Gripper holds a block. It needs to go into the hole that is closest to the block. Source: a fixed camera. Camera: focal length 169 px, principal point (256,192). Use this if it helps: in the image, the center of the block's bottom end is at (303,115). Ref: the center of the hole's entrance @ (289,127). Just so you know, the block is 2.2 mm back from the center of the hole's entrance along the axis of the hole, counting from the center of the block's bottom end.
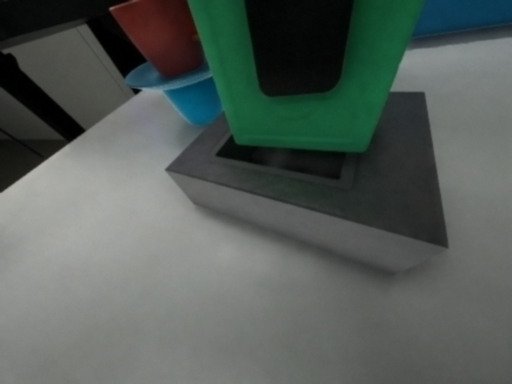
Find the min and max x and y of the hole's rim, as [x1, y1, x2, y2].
[213, 99, 360, 181]
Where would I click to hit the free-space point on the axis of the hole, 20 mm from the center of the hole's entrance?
(288,83)
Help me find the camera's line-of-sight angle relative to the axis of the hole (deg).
58
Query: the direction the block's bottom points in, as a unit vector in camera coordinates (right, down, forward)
[0.20, 0.62, 0.76]
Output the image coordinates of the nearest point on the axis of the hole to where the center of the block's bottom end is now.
(289,123)
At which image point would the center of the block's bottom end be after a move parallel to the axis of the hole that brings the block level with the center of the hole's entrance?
(303,120)
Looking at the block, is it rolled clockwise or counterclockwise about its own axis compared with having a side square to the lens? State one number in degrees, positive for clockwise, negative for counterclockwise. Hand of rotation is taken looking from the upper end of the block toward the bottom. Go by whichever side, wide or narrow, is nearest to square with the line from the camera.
11
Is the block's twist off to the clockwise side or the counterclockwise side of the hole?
counterclockwise
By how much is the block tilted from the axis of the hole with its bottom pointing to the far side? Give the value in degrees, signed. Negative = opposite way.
-1
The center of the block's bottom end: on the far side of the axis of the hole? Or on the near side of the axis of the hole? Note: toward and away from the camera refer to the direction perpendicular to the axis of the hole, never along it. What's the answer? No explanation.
Far side
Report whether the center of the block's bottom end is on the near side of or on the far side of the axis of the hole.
Far side
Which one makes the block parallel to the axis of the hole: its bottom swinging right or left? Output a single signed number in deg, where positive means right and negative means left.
-1
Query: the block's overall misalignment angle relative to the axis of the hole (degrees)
2
